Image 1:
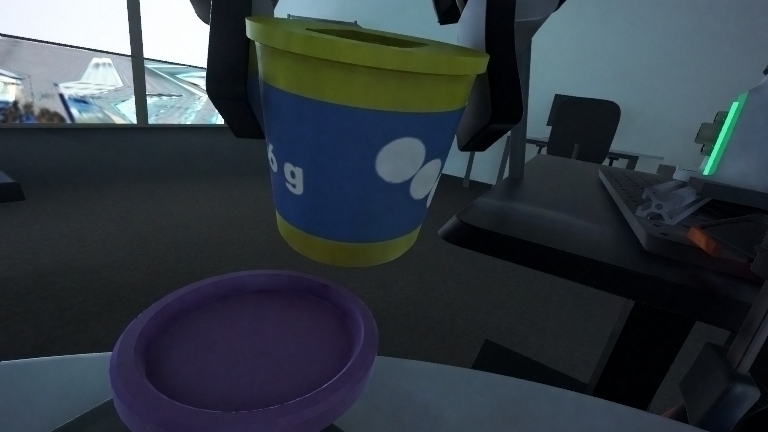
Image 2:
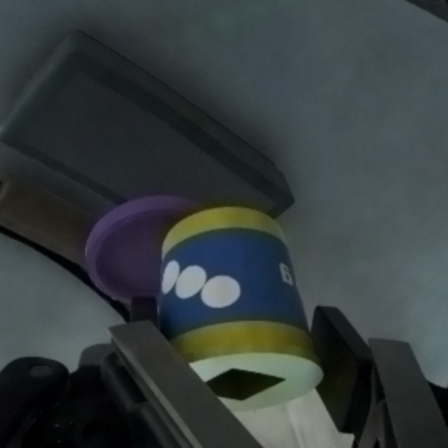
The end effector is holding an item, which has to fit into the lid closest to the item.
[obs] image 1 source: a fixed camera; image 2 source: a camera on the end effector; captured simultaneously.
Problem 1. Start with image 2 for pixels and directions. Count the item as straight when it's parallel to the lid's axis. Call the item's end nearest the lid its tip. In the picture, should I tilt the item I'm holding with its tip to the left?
Yes
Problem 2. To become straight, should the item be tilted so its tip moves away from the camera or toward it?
It should be tilted so its tip moves away from the camera.
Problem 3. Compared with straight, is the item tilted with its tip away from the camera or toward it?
It's tilted with its tip toward the camera.
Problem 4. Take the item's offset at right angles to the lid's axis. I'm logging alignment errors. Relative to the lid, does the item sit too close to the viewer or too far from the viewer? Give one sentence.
It sits too close to the viewer.
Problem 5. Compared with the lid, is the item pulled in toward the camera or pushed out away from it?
Pulled in
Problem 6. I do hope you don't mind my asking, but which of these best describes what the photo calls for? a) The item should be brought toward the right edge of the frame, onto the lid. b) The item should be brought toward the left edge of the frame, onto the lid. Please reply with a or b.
b
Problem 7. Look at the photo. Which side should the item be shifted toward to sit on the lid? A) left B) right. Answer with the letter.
A
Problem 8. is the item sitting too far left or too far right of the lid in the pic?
too far right
